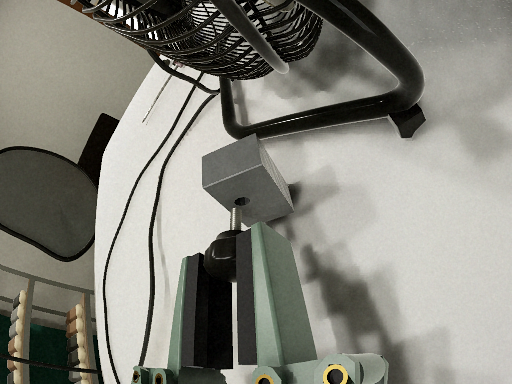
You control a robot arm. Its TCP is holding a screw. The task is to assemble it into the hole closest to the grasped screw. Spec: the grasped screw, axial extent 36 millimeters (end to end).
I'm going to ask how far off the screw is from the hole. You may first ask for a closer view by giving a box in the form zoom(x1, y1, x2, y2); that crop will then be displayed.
zoom(180, 180, 280, 280)
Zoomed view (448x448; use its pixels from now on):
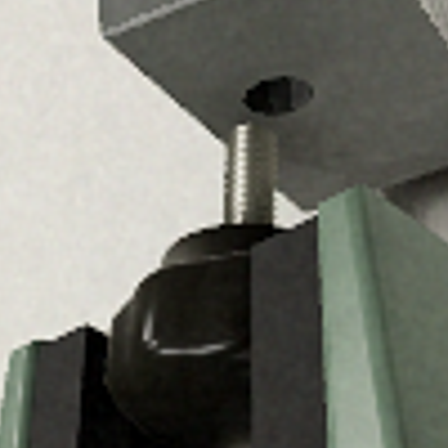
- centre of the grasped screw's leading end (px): x=251, y=140
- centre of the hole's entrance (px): x=278, y=96
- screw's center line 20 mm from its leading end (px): x=247, y=294
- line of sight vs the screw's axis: 51°
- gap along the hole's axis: 1.6 mm
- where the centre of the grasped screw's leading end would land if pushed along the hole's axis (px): x=249, y=127
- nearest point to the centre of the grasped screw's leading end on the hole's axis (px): x=280, y=109
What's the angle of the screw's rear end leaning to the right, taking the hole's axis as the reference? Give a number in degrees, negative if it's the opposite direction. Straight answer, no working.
-6
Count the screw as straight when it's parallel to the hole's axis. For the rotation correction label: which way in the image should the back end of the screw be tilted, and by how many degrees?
Right, 6°
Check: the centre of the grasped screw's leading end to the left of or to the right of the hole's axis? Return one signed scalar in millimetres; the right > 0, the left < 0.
-3.6
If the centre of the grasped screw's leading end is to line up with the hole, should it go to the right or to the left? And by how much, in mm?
3.6 mm right
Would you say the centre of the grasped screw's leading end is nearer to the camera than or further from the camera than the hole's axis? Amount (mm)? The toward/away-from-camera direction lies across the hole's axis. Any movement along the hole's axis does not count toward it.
5.8 mm further
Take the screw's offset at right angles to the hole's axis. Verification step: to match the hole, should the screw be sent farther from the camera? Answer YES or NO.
NO
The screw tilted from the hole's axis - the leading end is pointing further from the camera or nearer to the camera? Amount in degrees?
8° further
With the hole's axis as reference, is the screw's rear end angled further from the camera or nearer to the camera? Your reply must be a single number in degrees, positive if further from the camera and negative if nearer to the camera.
-8
